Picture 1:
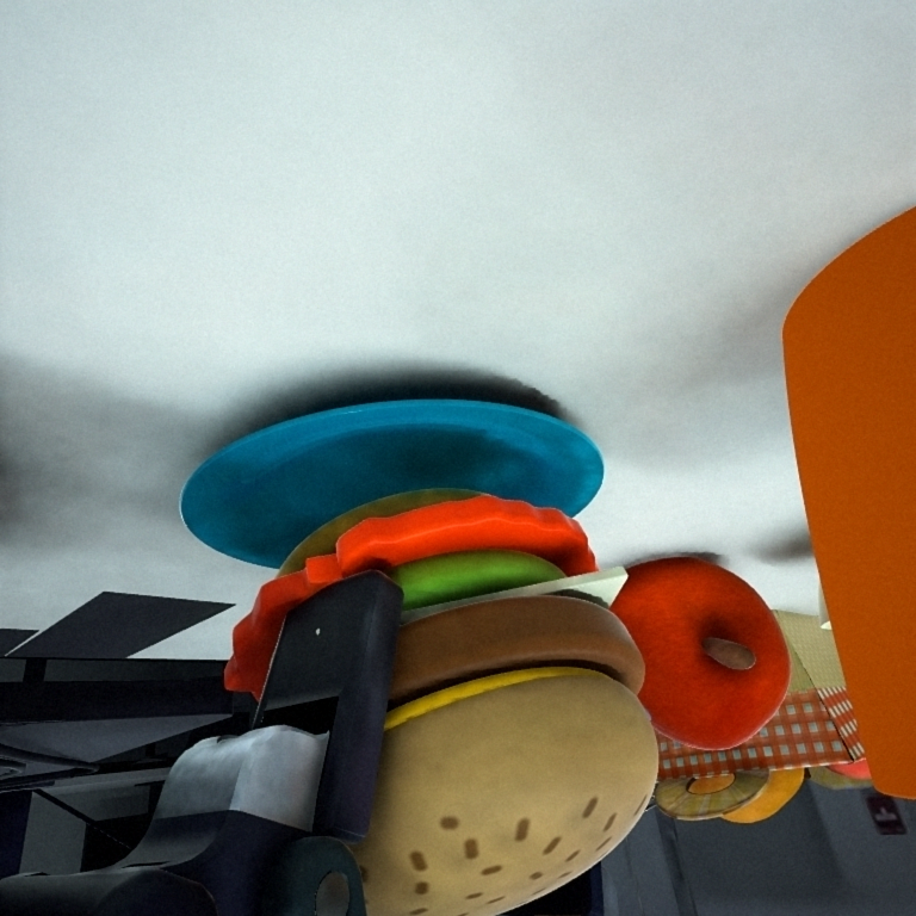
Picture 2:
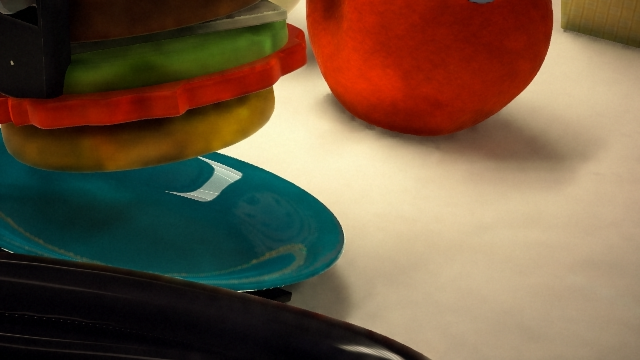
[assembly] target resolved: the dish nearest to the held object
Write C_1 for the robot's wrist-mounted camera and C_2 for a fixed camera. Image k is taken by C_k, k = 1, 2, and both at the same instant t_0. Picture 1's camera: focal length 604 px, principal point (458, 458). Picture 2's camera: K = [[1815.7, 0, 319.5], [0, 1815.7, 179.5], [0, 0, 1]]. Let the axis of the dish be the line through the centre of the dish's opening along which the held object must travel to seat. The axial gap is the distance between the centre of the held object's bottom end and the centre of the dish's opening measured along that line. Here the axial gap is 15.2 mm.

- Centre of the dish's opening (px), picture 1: (402, 512)
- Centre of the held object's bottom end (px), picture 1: (406, 571)
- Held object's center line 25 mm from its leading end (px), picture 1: (433, 671)
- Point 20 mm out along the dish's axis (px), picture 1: (409, 593)
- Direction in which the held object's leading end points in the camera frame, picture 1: [-0.28, -0.69, 0.67]
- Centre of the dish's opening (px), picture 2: (136, 198)
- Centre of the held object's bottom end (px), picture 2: (142, 136)
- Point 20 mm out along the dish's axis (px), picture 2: (151, 116)
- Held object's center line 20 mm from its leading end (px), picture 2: (129, 51)
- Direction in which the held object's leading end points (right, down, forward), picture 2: [0.13, 0.95, 0.30]
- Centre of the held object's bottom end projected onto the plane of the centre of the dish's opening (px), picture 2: (131, 198)
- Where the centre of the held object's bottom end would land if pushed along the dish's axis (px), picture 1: (400, 511)
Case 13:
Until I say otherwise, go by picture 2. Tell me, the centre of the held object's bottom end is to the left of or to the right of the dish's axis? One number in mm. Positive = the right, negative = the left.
-1
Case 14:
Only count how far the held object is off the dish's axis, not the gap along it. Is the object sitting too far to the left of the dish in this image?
Yes
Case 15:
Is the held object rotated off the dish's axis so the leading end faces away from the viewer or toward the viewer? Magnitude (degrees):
1° toward
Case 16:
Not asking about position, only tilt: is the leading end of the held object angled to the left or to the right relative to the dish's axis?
Right
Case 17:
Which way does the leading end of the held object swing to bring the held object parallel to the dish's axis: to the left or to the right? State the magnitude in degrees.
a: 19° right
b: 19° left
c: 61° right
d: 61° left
b
